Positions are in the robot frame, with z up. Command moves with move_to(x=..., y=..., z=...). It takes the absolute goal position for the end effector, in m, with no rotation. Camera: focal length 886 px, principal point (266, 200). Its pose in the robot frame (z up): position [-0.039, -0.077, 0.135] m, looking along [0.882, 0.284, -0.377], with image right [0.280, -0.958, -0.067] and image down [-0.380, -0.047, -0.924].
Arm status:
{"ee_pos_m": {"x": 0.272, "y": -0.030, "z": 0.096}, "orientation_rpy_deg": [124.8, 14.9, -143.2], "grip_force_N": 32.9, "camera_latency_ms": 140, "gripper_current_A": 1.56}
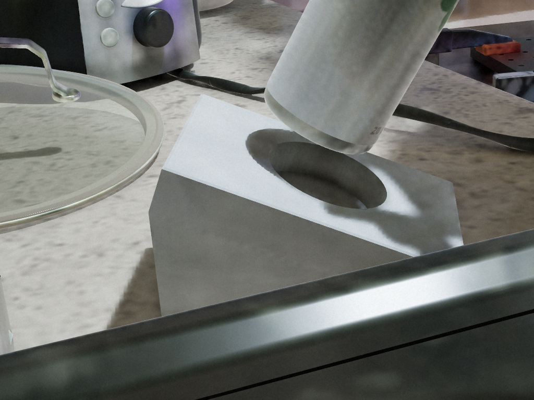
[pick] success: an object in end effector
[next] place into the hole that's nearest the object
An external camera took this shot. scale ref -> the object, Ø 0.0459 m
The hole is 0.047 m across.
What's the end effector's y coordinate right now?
-0.030 m
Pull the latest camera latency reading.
140 ms
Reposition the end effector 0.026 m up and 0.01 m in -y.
move_to(x=0.272, y=-0.040, z=0.122)
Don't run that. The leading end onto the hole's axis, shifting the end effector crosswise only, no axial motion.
move_to(x=0.267, y=-0.041, z=0.091)
